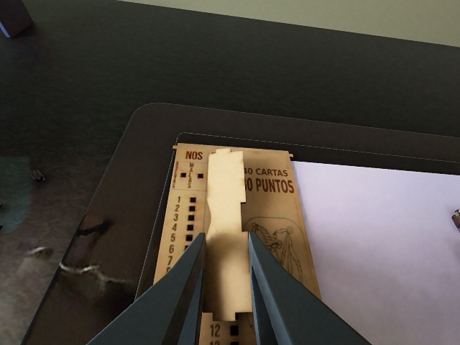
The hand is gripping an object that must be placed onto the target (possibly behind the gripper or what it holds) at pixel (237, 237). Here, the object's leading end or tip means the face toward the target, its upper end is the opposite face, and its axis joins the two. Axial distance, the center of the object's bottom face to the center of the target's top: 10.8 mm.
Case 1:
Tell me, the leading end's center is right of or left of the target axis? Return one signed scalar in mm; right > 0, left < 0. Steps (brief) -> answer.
Leading end at (227, 219), target at (237, 237)
Gap along the axis ≈ 10.8 mm
Pushed straight on, it lands at (225, 226)
Its miss has a component of 14.4 px left
Scale that way ≈ 1.76 px/mm
Offset = 14.4 / 1.76 = 8.2 mm
So: -8.2

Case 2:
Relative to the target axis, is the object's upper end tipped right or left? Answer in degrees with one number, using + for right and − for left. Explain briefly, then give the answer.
Leading end at (227, 219)
10 mm back along its center line: (224, 212)
If it were straight, that would be at (229, 210)
The difference has a component of 3.7 px left
At about 2.0 px/mm, that's 3.7 / 2.0 = 1.8 mm
Its upper end leans asin(1.8 / 10) = 10° that way, so its leading end points right
So: -10

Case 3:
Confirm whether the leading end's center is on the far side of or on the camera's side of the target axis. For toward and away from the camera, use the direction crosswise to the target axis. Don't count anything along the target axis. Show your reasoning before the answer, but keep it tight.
Leading end at (227, 219), target at (237, 237)
Gap along the axis ≈ 10.8 mm
Pushed straight on, it lands at (225, 226)
Its miss has a component of 6.1 px away from the camera
Scale that way ≈ 1.68 px/mm
Offset = 6.1 / 1.68 = 3.6 mm
So: far side

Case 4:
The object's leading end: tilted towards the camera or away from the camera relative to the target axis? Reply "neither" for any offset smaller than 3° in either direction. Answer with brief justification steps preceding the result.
Leading end at (227, 219)
10 mm back along its center line: (224, 212)
If it were straight, that would be at (229, 210)
The difference has a component of 2.9 px towards the camera
At about 1.83 px/mm, that's 2.9 / 1.83 = 1.6 mm
Its upper end leans asin(1.6 / 10) = 9° that way, so its leading end points away from the camera
So: away
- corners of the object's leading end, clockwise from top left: (209, 152), (242, 149), (253, 320), (203, 320)
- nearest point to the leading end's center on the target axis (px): (239, 230)
